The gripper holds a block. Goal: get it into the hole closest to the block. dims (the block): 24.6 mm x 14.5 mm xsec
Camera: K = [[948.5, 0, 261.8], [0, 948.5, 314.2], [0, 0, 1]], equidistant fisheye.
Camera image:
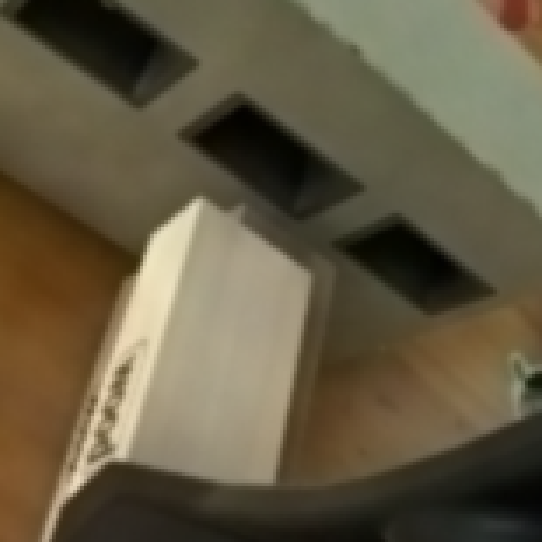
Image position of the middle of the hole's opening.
x=271, y=161
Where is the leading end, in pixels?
x=233, y=253
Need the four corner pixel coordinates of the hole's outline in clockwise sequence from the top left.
x=190, y=139, x=244, y=102, x=352, y=184, x=294, y=213
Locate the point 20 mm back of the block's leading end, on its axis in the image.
x=208, y=348
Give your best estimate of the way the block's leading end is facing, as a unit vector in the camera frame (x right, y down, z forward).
[0.17, -0.77, 0.61]
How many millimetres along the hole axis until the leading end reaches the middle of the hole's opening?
21.2 mm
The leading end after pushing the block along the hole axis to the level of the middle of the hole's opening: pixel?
x=260, y=158
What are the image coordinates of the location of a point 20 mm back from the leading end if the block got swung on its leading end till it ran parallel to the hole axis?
x=203, y=356
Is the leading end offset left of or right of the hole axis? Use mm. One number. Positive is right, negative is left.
-1.9
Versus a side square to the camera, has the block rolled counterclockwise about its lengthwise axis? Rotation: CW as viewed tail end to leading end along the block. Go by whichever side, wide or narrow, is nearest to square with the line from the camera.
No
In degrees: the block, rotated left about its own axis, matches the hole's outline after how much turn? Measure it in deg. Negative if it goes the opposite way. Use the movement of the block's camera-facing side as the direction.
-2.1
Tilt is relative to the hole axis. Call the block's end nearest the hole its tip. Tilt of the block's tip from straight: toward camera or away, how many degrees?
Away, 8.4°
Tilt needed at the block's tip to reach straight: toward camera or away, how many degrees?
Toward, 8.4°
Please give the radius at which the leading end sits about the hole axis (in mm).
1.9
